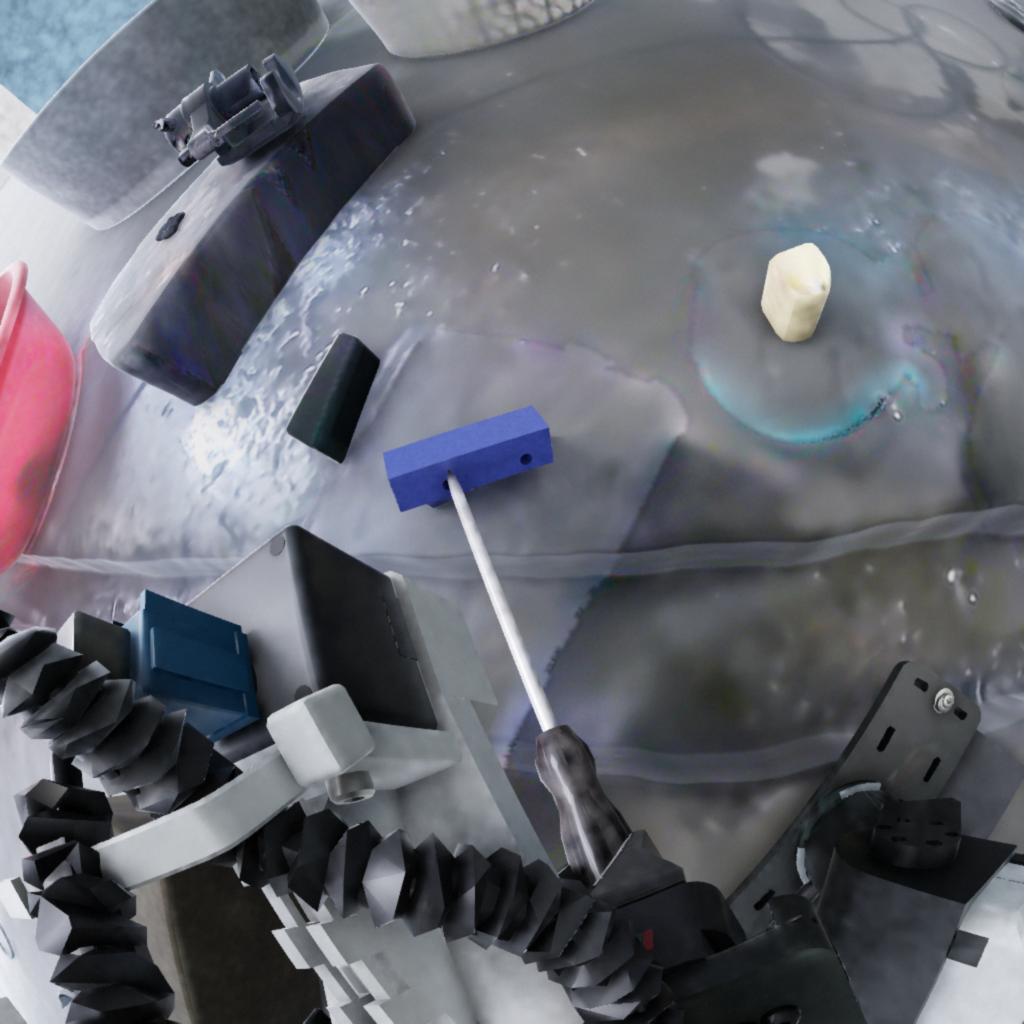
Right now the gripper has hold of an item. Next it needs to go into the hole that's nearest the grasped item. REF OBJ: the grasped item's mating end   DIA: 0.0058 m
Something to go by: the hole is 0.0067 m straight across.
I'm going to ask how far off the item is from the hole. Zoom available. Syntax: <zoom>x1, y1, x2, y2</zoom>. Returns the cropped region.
<zoom>380, 420, 480, 520</zoom>
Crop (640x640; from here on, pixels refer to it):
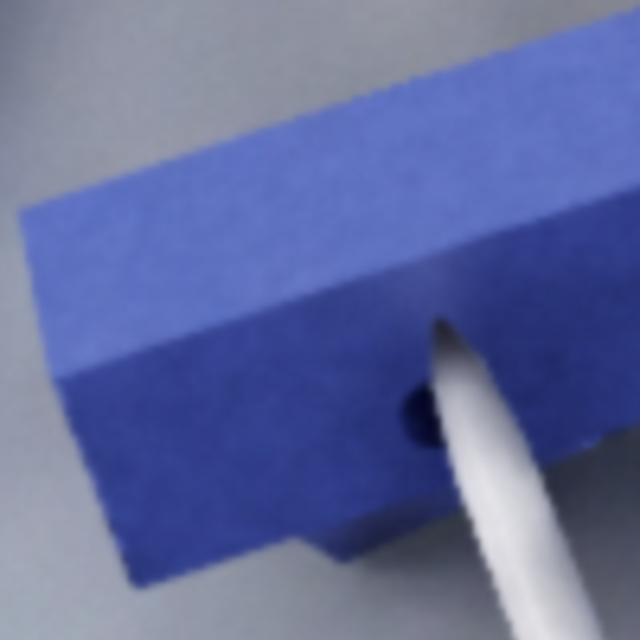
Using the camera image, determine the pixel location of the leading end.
(439, 323)
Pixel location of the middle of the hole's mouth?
(440, 413)
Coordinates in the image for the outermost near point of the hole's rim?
(428, 380)
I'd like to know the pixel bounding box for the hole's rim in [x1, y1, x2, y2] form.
[399, 377, 480, 447]
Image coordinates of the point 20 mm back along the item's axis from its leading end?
(505, 494)
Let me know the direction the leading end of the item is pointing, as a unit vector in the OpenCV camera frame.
[-0.33, -0.69, 0.65]
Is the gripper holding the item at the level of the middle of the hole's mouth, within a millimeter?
yes
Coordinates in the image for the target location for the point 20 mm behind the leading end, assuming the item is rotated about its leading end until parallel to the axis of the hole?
(494, 465)
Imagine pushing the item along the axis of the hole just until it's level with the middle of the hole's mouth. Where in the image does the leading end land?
(437, 318)
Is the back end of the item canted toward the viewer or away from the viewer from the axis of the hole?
away
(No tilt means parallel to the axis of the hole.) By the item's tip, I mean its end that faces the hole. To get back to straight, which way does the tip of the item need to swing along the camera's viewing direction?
Away from the camera
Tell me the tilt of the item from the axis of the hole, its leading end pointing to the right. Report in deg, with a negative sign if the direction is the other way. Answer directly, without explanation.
0.0
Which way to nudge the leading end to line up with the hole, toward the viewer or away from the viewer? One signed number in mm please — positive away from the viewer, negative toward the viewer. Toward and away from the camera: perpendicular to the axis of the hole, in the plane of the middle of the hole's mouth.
8.6
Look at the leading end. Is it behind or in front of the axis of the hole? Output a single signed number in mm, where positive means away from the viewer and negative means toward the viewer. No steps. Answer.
-8.6
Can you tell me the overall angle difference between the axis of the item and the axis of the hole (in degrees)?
8.6
